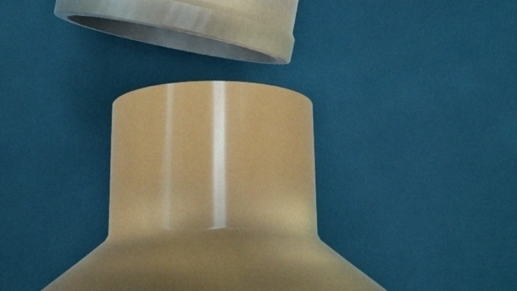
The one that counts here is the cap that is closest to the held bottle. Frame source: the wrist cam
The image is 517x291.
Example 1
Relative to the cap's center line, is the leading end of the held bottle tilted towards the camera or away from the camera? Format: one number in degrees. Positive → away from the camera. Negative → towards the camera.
15

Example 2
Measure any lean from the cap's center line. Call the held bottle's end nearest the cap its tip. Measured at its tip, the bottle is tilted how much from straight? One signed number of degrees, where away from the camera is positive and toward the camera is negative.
+15°

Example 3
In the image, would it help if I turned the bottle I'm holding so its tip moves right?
Yes

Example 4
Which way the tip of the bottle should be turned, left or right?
It should be turned to the right.

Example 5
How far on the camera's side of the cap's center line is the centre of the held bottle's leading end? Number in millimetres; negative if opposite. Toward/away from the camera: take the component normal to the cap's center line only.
3

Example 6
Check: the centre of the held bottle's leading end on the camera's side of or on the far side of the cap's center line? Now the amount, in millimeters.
Camera's side, 3 mm

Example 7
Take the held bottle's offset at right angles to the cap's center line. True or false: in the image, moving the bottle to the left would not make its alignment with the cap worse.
True

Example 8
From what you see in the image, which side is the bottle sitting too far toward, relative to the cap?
The right
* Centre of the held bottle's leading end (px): (212, 108)
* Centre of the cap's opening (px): (172, 40)
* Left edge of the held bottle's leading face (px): (112, 106)
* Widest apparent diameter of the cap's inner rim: 214 px
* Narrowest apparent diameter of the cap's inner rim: 18 px
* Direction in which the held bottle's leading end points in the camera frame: [0.00, -0.97, 0.23]
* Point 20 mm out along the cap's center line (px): (150, 152)
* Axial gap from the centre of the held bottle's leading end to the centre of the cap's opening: 10 mm
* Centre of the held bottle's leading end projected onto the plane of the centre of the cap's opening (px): (224, 49)
